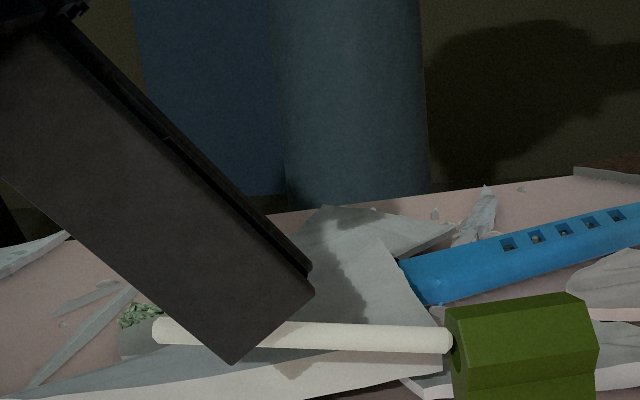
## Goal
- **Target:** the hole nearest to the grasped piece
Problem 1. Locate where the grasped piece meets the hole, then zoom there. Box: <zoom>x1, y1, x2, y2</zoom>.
<zoom>360, 250, 510, 400</zoom>
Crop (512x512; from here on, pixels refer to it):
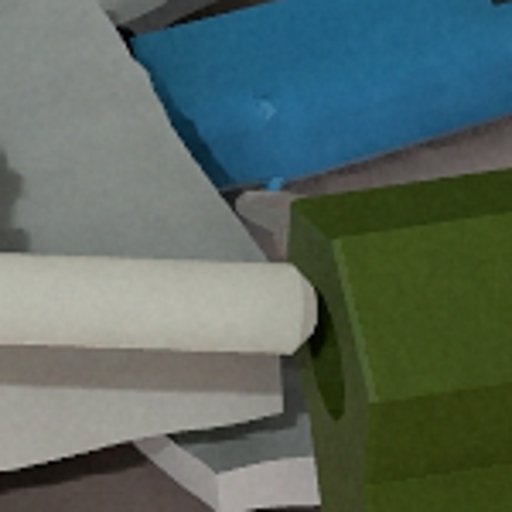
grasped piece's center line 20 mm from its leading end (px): (61,300)
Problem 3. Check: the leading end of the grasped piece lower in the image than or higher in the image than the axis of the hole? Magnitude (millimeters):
higher, 3.5 mm
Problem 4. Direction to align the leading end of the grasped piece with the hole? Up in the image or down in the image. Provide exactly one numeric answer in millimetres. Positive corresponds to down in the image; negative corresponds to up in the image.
3.5
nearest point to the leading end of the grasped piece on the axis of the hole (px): (317,354)
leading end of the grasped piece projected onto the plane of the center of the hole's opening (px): (317,308)
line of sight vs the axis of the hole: 77°
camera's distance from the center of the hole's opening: 20.0 cm
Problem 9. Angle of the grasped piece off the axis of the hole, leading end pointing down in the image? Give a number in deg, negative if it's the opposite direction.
10
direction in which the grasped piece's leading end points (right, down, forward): [1.00, 0.05, 0.07]
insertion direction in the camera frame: [0.99, -0.13, 0.07]
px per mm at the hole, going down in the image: 12.9
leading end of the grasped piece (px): (310,309)
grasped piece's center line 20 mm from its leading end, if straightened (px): (63,346)
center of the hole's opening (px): (324,353)
